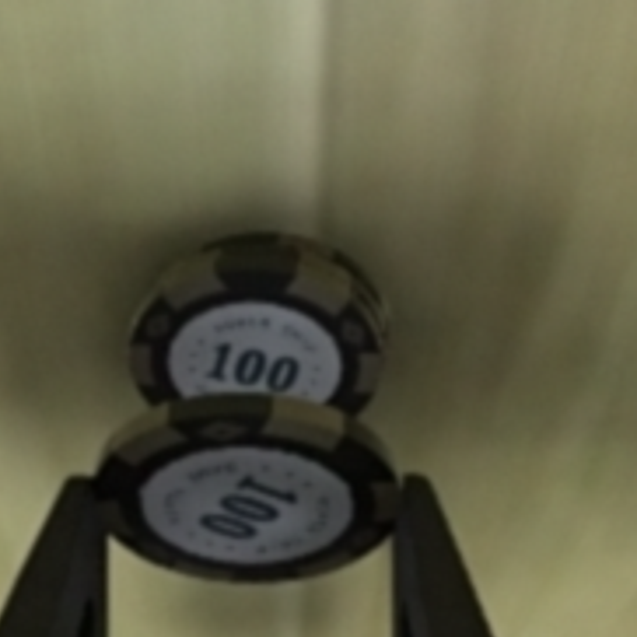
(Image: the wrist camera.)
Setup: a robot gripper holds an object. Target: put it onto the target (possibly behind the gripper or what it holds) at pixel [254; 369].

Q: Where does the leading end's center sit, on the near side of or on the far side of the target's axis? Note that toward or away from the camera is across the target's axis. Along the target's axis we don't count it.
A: Near side
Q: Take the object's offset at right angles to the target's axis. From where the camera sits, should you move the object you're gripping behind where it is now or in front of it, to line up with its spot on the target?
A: Behind
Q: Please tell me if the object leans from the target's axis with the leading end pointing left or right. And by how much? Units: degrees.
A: Left, 1.3°
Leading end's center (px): (247, 490)
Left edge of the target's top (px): (126, 361)
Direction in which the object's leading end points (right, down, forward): [0.02, -0.79, 0.62]
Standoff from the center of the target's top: 28.6 mm
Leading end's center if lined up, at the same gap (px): (244, 518)
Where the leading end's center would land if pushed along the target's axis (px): (256, 340)
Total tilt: 3.6°
